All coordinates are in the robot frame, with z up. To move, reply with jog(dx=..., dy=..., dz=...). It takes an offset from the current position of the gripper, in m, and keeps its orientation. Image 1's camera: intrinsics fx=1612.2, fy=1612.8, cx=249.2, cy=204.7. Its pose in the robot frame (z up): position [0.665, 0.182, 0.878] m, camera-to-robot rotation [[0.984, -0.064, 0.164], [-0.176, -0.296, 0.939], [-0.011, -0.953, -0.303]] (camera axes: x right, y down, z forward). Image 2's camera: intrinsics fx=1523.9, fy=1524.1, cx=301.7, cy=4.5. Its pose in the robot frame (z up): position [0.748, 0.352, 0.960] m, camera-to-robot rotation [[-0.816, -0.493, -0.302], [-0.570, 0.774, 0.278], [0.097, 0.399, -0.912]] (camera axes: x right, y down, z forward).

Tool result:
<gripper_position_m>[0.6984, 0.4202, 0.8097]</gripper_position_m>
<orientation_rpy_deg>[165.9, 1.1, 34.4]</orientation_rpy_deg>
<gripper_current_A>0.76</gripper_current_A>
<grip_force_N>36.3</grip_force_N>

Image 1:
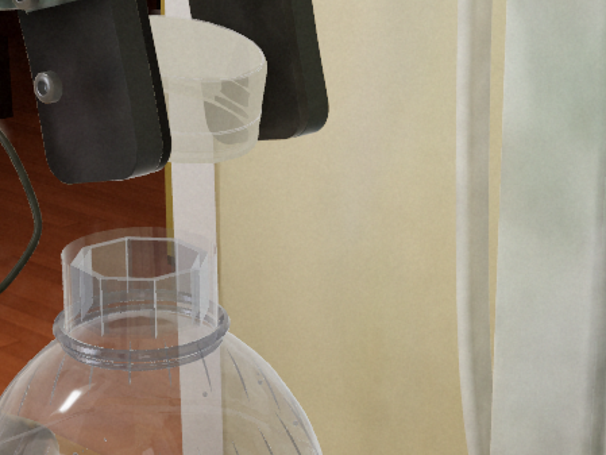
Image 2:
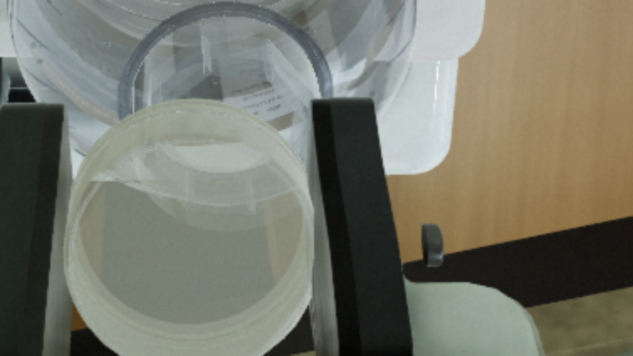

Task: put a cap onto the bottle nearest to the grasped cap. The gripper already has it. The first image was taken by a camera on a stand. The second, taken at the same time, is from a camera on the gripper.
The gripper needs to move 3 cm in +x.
jog(dx=0.0300, dy=0.0000, dz=0.0000)
